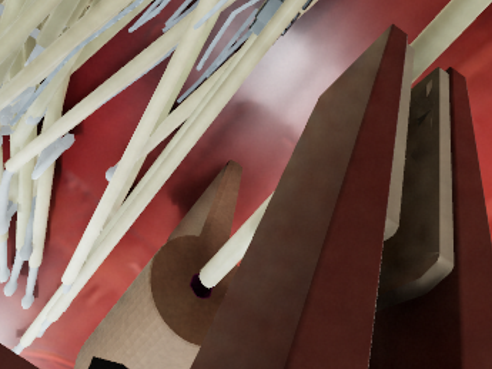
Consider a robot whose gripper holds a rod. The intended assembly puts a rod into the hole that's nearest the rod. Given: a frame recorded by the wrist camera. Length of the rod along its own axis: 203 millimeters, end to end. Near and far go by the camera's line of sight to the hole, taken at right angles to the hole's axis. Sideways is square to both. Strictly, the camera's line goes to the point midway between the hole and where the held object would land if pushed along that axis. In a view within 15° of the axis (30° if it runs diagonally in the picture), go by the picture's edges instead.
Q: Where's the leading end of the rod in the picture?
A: (208, 277)
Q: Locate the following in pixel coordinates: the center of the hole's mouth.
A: (201, 285)
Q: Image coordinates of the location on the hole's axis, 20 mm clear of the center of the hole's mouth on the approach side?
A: (241, 241)
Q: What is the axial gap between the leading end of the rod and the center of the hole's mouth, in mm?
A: 6.8
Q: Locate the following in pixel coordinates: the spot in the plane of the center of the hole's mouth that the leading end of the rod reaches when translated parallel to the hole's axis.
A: (194, 292)
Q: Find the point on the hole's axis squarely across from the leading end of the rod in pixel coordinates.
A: (214, 271)
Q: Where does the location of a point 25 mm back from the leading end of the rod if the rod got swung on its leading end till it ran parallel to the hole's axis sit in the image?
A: (261, 218)
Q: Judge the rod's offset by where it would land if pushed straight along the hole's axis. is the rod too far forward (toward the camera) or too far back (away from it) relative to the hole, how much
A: too far forward, 2.8 mm
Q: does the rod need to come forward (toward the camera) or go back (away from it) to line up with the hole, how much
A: back, 2.8 mm
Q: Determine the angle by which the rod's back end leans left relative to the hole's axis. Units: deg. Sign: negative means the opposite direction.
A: -1
